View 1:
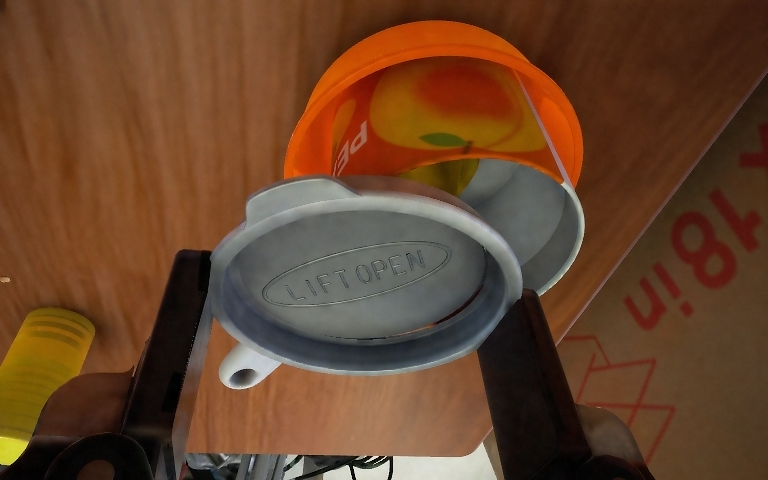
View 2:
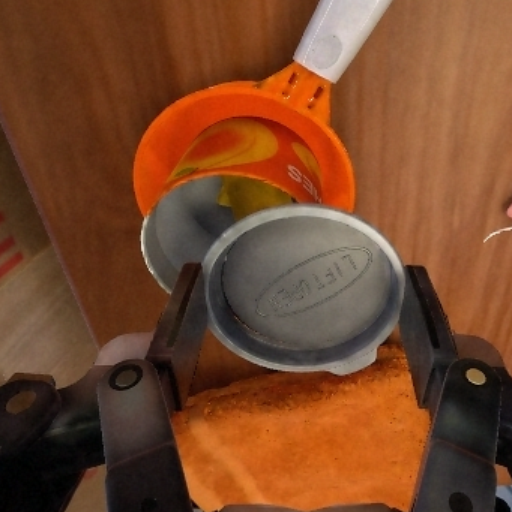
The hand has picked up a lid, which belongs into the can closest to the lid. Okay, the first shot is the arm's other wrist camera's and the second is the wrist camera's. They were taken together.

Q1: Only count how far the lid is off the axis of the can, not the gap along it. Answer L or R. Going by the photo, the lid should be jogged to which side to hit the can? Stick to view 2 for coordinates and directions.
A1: L
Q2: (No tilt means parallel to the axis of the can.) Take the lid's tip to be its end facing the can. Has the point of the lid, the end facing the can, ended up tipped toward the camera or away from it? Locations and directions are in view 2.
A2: Away from it
